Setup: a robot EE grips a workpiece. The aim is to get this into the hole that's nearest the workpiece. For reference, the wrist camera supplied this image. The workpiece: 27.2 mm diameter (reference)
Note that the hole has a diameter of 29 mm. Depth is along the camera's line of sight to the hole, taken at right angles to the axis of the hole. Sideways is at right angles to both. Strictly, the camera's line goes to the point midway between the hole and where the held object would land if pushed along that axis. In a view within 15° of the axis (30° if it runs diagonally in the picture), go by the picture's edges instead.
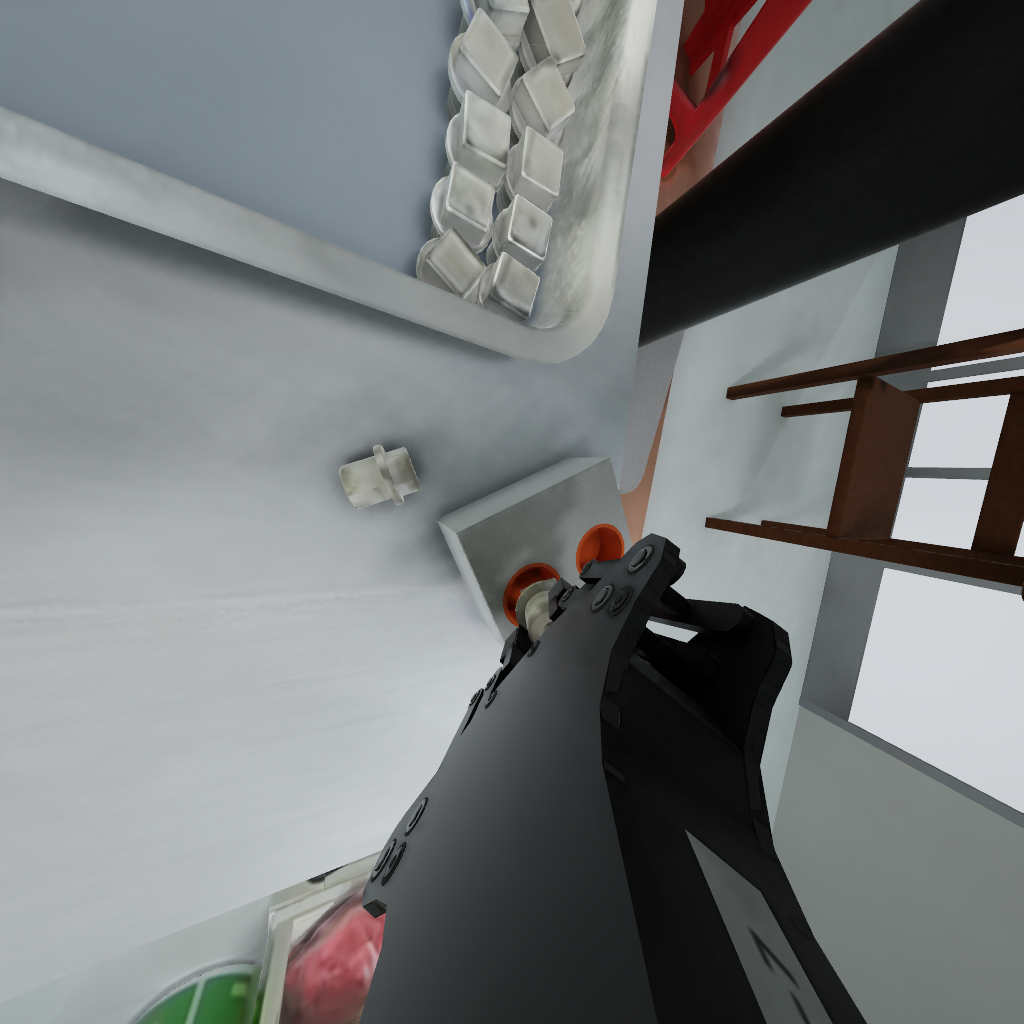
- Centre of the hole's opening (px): (534, 595)
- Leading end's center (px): (543, 599)
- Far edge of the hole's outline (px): (553, 610)
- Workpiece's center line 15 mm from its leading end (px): (548, 614)
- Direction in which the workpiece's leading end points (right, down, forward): [-0.05, -0.16, 0.99]
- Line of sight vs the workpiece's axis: 26 degrees
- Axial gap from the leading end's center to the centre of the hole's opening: 6.0 mm
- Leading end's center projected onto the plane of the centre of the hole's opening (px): (536, 594)
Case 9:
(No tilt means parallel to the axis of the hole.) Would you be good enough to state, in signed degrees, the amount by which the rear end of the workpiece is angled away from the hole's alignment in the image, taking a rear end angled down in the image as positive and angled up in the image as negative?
+15°
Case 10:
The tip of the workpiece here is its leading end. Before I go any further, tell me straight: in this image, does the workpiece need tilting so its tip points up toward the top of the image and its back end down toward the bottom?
No
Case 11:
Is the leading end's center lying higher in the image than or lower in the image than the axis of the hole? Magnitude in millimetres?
Higher, 1.3 mm
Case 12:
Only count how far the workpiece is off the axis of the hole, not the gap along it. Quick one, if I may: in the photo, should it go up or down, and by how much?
Down, 1.3 mm
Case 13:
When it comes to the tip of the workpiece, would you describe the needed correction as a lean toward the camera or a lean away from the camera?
Toward
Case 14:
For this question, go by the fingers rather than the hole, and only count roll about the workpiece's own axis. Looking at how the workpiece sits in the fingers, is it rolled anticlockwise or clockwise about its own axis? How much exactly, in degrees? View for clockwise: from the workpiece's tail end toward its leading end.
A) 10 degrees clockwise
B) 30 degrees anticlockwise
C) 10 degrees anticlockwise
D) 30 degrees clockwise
D
